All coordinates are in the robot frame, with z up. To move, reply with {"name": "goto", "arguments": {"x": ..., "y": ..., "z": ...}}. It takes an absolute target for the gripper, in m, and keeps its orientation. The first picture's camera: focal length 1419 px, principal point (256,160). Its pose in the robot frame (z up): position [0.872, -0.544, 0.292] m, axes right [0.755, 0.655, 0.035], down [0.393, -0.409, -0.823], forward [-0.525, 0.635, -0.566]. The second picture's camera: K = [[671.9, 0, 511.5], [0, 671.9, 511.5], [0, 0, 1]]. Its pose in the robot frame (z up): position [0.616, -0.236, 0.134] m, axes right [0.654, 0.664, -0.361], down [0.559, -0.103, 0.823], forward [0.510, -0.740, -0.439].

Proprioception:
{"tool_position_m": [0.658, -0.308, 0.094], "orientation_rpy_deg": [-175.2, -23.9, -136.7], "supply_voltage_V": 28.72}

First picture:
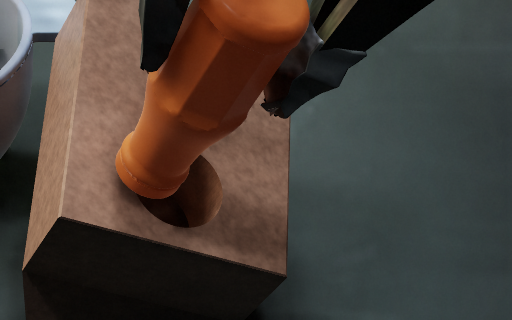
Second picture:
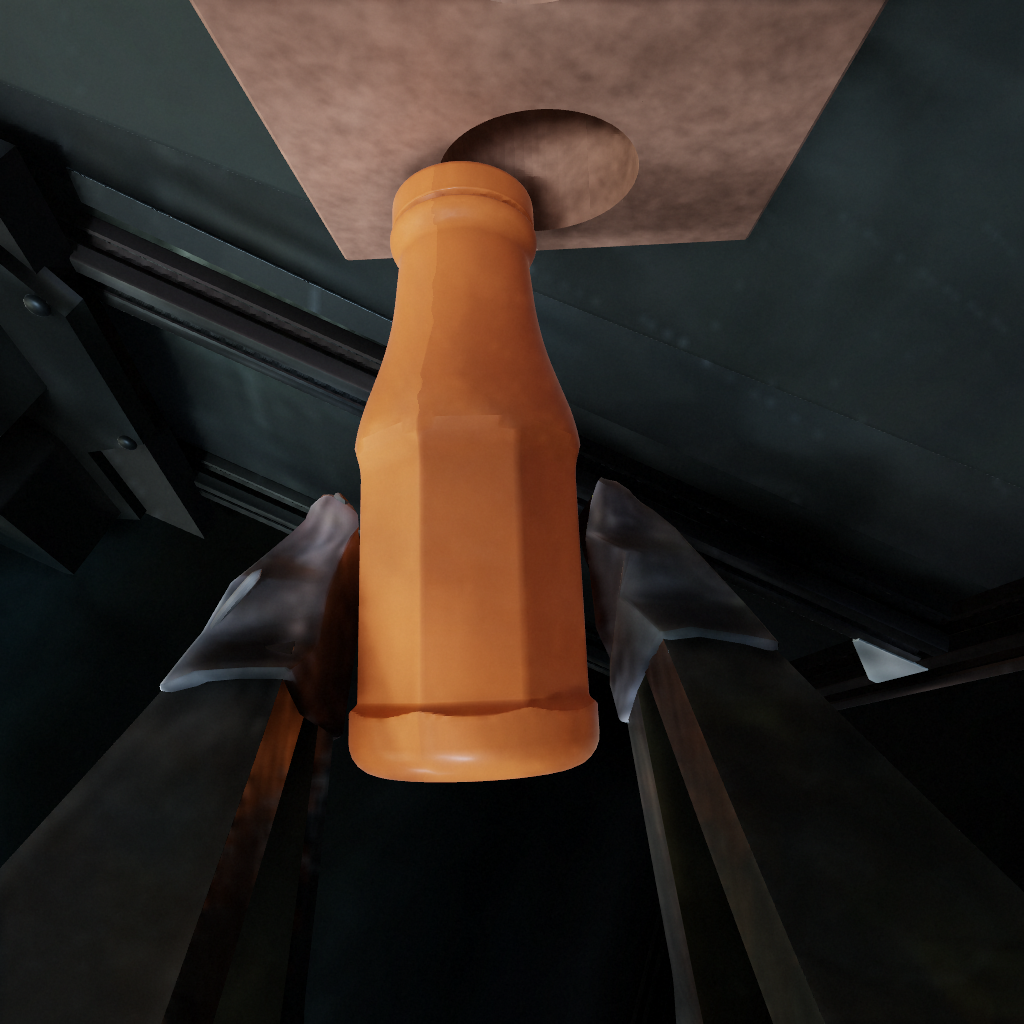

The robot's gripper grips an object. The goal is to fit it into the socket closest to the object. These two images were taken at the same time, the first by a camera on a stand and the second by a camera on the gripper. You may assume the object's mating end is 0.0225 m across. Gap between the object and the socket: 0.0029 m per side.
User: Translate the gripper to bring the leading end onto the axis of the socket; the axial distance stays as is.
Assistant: {"name": "goto", "arguments": {"x": 0.664, "y": -0.300, "z": 0.090}}
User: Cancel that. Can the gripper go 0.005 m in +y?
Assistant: {"name": "goto", "arguments": {"x": 0.658, "y": -0.303, "z": 0.094}}
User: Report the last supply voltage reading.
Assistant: 28.72 V
